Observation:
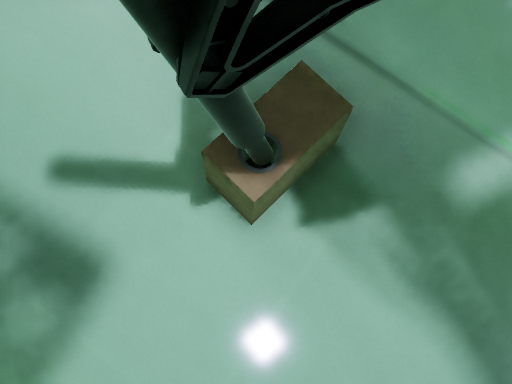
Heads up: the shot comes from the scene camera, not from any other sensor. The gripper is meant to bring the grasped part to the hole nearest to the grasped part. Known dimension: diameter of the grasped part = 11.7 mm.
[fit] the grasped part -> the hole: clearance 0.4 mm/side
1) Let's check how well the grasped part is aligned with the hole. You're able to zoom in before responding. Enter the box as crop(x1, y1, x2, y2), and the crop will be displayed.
crop(230, 100, 330, 200)
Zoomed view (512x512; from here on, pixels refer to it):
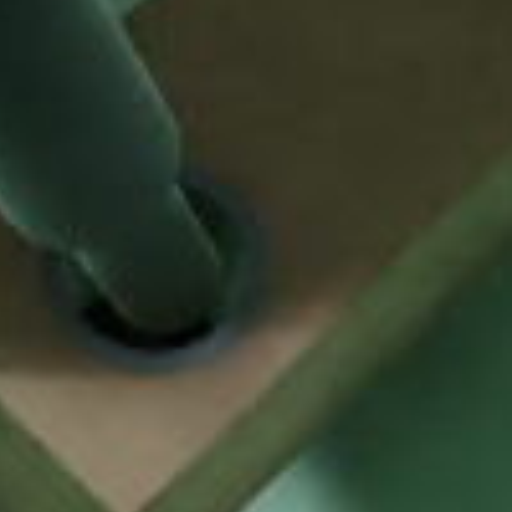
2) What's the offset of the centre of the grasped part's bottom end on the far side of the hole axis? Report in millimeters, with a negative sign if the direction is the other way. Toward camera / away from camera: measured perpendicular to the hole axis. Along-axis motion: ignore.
-1.6
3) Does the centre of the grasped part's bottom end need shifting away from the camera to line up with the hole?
Yes
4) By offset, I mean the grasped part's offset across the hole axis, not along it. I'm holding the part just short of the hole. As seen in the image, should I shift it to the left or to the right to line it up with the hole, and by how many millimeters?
To the left, 1.1 mm
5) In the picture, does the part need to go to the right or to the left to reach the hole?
It needs to go to the left.
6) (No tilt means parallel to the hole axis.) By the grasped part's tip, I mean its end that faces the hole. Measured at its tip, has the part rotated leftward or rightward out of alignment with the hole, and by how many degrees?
Rightward, 15°
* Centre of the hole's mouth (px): [153, 263]
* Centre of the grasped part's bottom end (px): [168, 282]
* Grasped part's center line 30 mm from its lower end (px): [57, 118]
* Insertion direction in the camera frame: [-0.03, 0.26, 0.97]
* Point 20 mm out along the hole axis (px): [166, 157]
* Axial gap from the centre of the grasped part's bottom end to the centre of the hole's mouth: 1.2 mm
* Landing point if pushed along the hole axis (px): [167, 288]
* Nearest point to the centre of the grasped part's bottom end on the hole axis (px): [154, 257]
